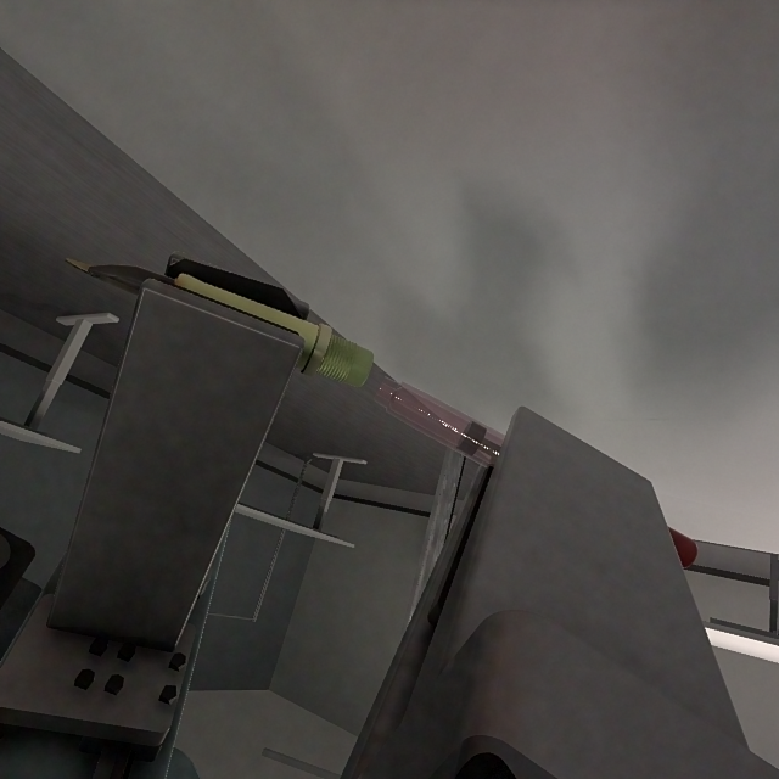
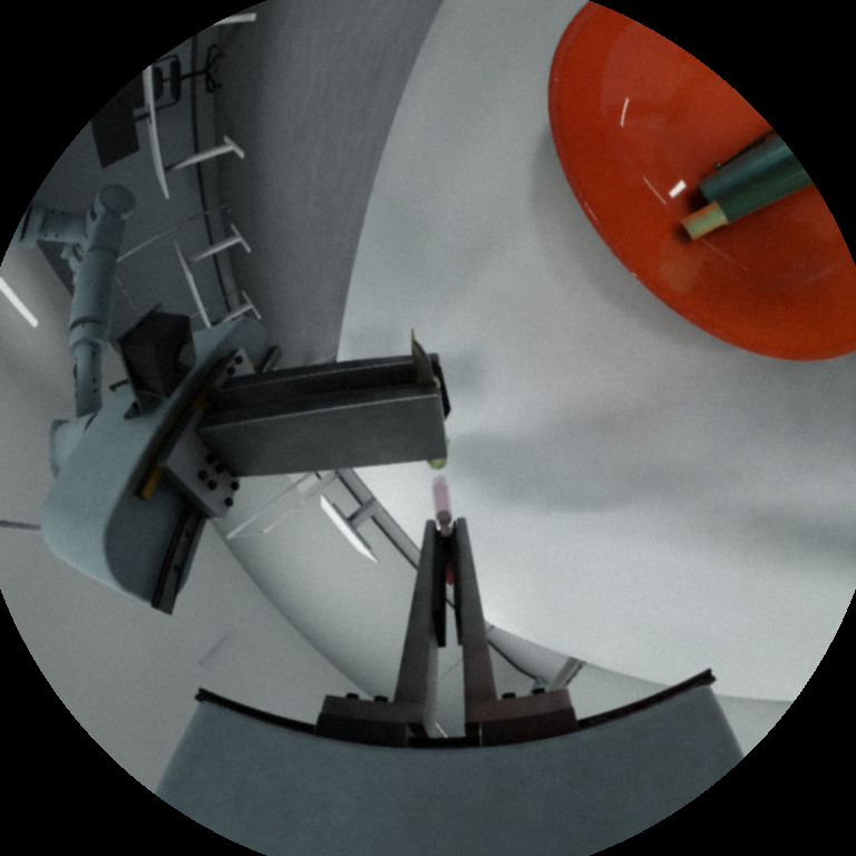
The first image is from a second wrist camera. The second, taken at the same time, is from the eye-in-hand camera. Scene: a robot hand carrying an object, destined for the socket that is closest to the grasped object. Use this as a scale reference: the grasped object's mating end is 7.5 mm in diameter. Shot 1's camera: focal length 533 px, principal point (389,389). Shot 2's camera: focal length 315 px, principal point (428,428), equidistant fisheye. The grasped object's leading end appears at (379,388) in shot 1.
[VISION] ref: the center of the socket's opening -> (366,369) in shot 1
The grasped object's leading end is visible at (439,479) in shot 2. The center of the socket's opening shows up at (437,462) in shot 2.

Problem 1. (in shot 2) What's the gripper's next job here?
Swing the object's rear end 19° further from the camera, pivoting on its leading end. Move the object 7 mm further from the camera. Then guide it straight in.
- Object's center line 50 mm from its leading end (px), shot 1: (596,505)
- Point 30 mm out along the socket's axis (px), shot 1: (483,416)
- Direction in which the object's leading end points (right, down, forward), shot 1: [-0.88, -0.48, 0.02]
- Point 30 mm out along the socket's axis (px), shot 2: (442,499)
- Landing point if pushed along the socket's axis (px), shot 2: (438,476)
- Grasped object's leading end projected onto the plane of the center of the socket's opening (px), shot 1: (368,384)
